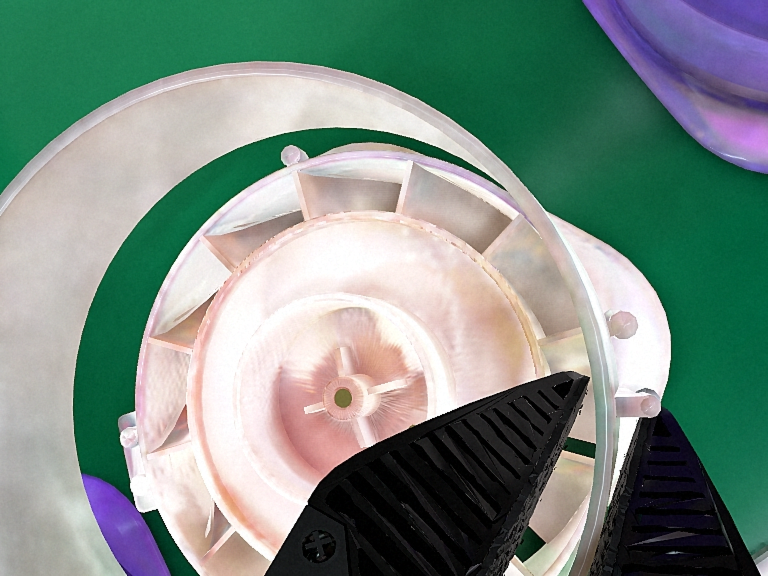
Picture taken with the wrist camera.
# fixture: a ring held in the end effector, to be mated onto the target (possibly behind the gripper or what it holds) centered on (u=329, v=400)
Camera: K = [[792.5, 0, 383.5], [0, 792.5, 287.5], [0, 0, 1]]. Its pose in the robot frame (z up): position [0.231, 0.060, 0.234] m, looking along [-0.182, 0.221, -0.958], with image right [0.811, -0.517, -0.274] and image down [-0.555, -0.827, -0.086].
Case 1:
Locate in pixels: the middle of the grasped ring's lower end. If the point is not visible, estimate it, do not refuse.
(321, 400)

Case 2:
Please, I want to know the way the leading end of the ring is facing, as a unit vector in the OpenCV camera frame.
[0.21, 0.08, 0.97]

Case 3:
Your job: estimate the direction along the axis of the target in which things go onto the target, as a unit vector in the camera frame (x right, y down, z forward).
[0.27, 0.09, 0.96]

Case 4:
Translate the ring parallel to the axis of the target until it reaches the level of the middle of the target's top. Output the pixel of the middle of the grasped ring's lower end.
(332, 398)

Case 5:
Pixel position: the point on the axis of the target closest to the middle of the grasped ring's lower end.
(318, 401)

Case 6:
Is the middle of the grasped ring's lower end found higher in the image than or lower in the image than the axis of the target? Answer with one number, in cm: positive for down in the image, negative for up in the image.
-0.03

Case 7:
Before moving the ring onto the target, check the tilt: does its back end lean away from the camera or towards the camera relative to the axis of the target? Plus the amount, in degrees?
towards, 3°

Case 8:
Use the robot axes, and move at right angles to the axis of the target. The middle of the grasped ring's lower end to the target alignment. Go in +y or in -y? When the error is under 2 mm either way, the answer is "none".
none

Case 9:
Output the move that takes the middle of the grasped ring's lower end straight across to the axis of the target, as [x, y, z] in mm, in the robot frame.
[-0.7, 0.0, 0.0]

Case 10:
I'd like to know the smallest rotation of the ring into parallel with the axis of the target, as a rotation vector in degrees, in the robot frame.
[-2, -3, 0]

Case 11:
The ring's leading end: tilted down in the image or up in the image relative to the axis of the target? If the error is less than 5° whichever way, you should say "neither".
neither

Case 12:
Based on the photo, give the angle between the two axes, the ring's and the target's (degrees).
4°
